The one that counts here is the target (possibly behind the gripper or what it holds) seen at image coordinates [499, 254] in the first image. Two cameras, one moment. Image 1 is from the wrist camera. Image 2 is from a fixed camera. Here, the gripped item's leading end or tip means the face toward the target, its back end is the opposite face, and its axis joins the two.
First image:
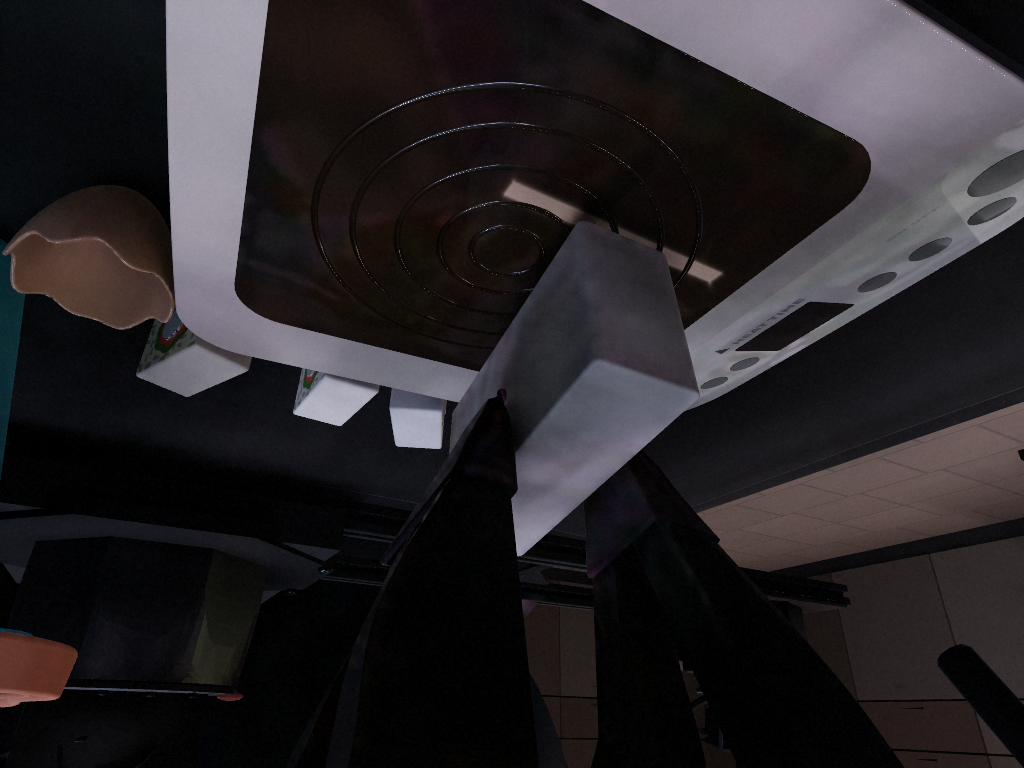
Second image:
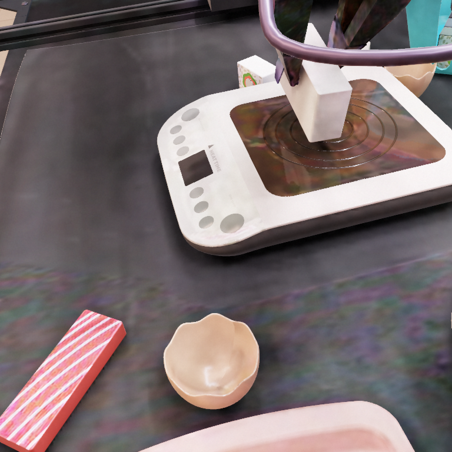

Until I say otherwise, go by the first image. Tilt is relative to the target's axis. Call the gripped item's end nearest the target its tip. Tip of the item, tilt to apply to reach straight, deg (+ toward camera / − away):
12°
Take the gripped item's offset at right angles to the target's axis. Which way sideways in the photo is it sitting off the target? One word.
right
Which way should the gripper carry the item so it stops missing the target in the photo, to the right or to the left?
It should carry it to the left.
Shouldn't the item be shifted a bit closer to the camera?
Yes
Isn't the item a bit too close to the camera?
No
